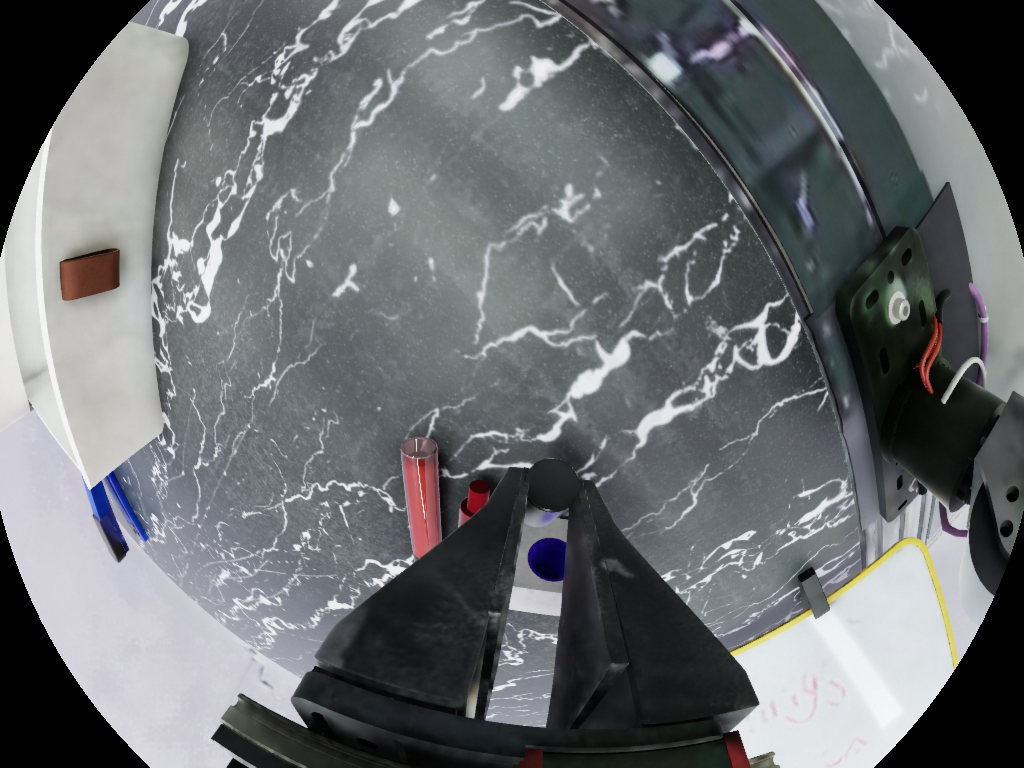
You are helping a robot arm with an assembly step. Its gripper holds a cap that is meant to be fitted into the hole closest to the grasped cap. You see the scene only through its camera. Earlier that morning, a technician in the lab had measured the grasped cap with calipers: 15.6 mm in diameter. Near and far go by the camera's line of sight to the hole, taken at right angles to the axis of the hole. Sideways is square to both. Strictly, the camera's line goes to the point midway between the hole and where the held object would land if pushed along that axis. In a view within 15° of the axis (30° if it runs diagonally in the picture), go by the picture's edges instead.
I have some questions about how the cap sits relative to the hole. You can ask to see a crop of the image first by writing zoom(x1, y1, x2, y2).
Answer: zoom(380, 380, 620, 620)
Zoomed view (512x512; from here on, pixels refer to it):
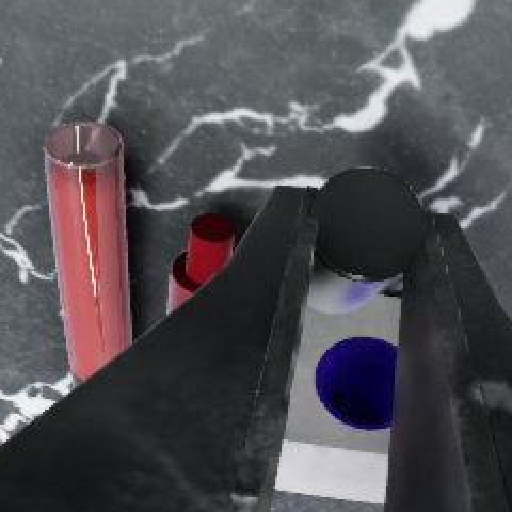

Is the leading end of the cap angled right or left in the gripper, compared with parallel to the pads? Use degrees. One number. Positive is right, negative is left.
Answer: -2.0

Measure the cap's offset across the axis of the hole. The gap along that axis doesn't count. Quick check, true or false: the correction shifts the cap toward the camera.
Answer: True

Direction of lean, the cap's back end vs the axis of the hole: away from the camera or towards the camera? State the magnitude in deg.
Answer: towards, 24.3°

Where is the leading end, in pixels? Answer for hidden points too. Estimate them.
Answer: [335, 271]

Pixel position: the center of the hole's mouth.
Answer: [367, 382]

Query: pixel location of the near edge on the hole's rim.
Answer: [351, 420]

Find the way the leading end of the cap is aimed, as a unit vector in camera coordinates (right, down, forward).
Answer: [-0.04, 0.48, 0.88]

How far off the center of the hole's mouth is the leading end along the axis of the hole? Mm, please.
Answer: 21 mm

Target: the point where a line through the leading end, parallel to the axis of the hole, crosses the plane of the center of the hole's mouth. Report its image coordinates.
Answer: [314, 327]

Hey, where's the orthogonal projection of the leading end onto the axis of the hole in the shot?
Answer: [395, 330]
